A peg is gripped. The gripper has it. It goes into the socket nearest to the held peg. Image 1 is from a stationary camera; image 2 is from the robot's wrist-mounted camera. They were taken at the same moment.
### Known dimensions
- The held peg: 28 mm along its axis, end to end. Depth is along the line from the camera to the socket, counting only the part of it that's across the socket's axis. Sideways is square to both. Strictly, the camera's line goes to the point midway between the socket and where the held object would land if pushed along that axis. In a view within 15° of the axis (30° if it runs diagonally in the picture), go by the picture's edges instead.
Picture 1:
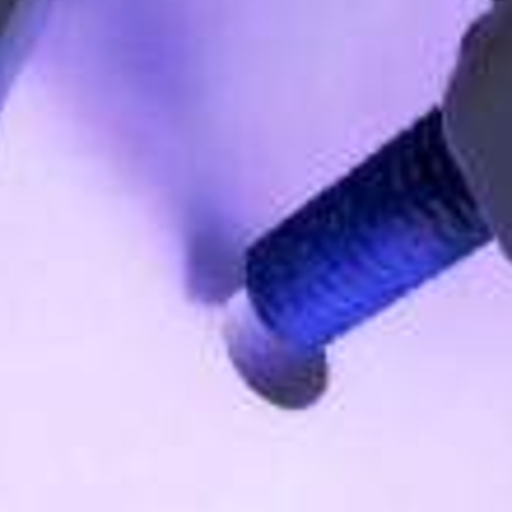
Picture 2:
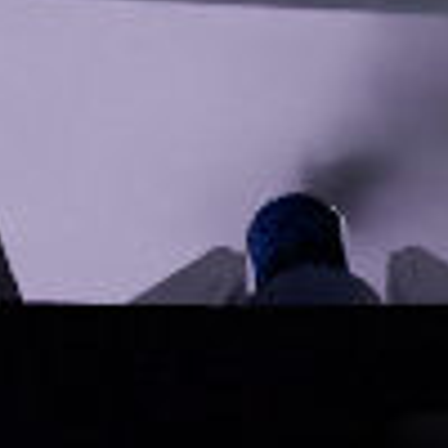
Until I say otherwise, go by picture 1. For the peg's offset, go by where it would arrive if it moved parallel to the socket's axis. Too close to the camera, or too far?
Too close.

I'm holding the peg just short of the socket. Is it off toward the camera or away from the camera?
It's off toward the camera.

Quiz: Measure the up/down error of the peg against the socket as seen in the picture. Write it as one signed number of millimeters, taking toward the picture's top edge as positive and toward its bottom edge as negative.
+2.3 mm

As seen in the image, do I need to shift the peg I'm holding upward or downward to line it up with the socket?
downward
